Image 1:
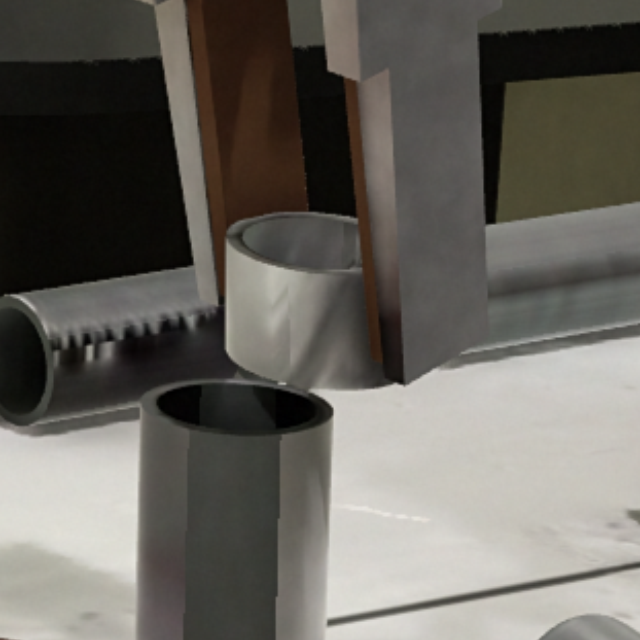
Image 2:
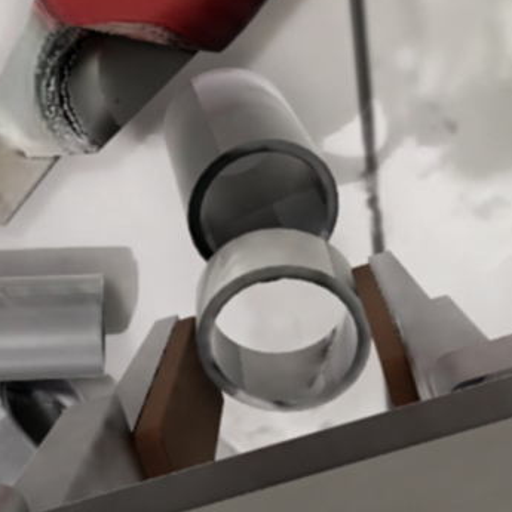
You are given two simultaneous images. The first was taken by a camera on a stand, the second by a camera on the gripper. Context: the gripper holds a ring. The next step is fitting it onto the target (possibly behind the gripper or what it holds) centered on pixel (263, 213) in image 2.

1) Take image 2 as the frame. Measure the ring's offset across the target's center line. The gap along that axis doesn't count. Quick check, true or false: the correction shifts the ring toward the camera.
True
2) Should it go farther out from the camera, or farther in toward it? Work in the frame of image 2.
Farther in toward the camera, 12.9 mm.
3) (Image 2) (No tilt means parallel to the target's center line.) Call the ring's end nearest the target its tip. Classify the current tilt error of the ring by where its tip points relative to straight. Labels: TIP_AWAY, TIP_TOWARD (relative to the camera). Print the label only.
TIP_AWAY
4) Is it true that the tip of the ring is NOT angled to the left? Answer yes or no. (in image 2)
yes
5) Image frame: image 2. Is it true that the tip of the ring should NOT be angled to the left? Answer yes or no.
no
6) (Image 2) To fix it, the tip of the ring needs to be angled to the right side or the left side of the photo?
It needs to be angled to the left side.
